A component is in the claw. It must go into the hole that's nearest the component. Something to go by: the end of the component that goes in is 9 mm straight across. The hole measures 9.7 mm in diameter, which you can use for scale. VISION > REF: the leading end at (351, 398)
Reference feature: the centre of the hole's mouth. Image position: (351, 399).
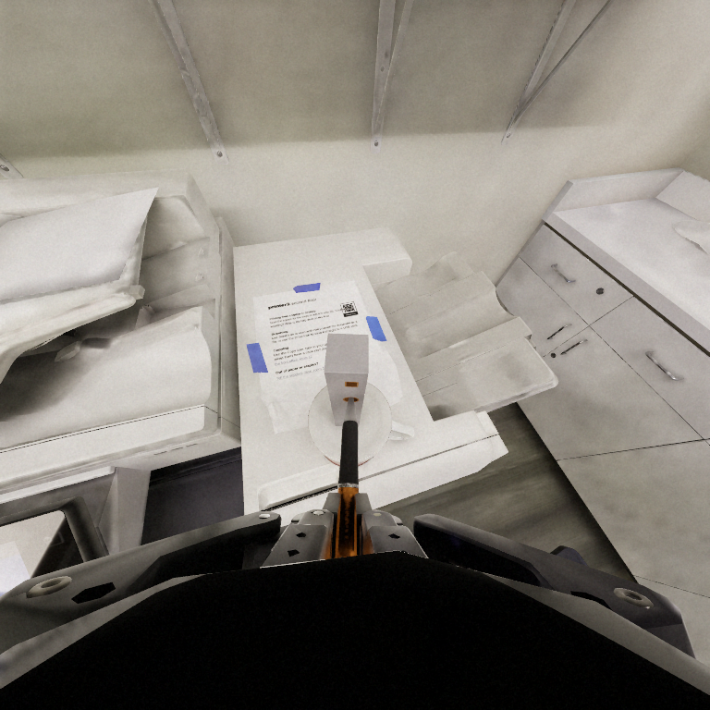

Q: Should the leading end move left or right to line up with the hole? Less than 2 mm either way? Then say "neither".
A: neither
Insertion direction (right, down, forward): [0.03, -0.86, 0.50]
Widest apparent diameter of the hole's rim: 13 px
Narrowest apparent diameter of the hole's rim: 4 px
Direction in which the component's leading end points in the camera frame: [0.02, -0.80, 0.60]
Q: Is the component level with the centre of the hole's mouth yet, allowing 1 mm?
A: Yes
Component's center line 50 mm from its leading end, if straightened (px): (348, 477)
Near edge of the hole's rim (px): (351, 397)
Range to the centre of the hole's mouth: 17.0 cm
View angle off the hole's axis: 71°
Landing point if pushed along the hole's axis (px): (351, 397)
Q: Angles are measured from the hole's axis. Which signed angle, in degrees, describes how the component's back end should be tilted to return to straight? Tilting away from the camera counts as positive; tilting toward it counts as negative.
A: +7°
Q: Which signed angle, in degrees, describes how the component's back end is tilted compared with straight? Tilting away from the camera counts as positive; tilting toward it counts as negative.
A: -7°
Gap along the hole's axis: 0 mm
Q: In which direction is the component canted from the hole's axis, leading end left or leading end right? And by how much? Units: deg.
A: 0°
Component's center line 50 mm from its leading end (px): (348, 476)
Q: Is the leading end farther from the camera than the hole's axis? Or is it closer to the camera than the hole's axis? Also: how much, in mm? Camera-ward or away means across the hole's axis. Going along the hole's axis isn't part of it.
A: Can't tell exactly from this view: somewhere between 9 mm closer and 1 mm farther. I'd look again from closer, or from another side.
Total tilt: 7°
